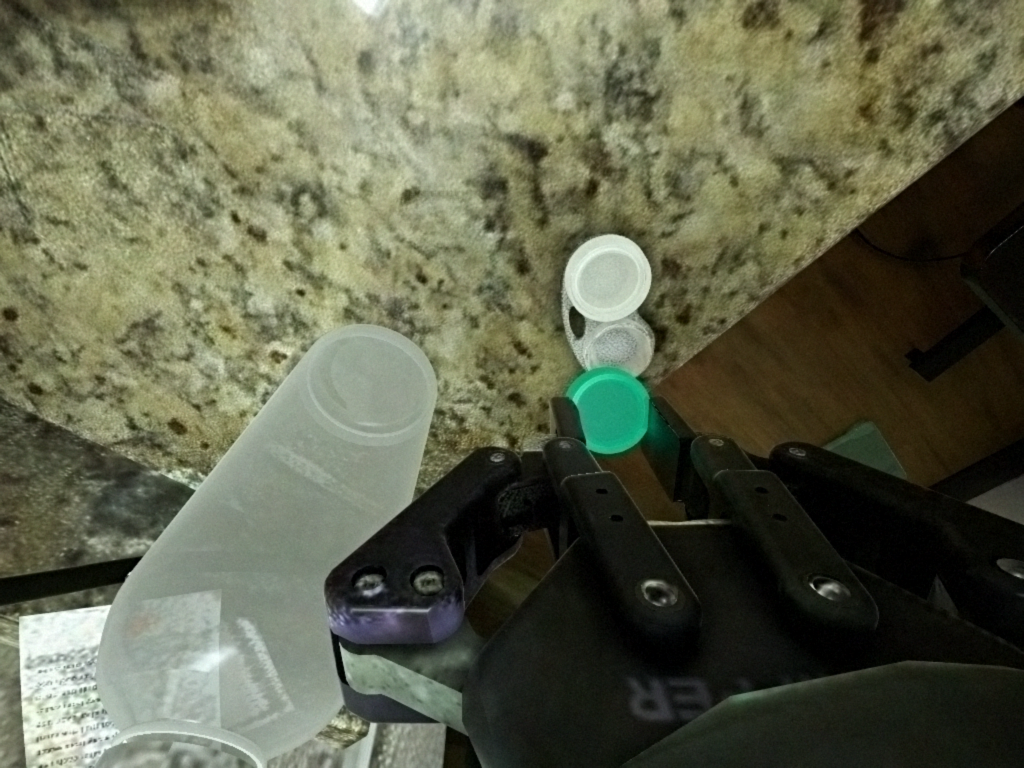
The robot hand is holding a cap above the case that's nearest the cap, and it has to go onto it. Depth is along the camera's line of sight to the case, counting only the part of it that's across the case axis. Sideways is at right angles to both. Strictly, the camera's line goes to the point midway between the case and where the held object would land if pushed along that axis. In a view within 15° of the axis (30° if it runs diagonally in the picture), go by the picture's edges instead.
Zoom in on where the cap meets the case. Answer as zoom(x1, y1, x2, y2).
zoom(520, 270, 710, 460)
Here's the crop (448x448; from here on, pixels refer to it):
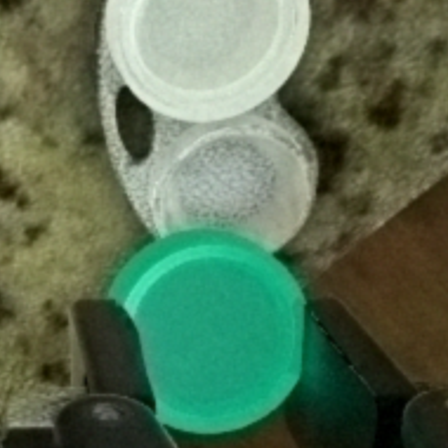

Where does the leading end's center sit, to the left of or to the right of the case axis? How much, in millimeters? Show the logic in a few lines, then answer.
Leading end at [200, 326], case at [234, 200]
Gap along the axis ≈ 24.3 mm
Pushed straight on, it lands at [173, 246]
Its miss has a component of 73.3 px left
Scale that way ≈ 5.85 px/mm
Offset = 73.3 / 5.85 = 12.5 mm
Answer: Left, 12.5 mm

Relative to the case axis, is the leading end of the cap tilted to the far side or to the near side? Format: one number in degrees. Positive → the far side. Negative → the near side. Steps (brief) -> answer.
Leading end at [200, 326]
10 mm back along its center line: [214, 339]
If it were straight, that would be at [213, 365]
The difference has a component of 19.9 px to the near side
At about 5.29 px/mm, that's 19.9 / 5.29 = 3.8 mm
Its tail end leans asin(3.8 / 10) = 22° that way, so its leading end points to the far side
Answer: 22

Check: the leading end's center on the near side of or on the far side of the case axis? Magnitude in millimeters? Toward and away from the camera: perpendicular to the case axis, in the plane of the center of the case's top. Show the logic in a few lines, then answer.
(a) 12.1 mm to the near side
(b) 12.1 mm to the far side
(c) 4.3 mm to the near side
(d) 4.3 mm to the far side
Leading end at [200, 326], case at [234, 200]
Gap along the axis ≈ 24.3 mm
Pushed straight on, it lands at [173, 246]
Its miss has a component of 21.0 px to the far side
Scale that way ≈ 4.84 px/mm
Offset = 21.0 / 4.84 = 4.3 mm
Answer: d
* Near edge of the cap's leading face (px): [158, 238]
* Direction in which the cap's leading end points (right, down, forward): [-0.01, -0.14, 0.99]
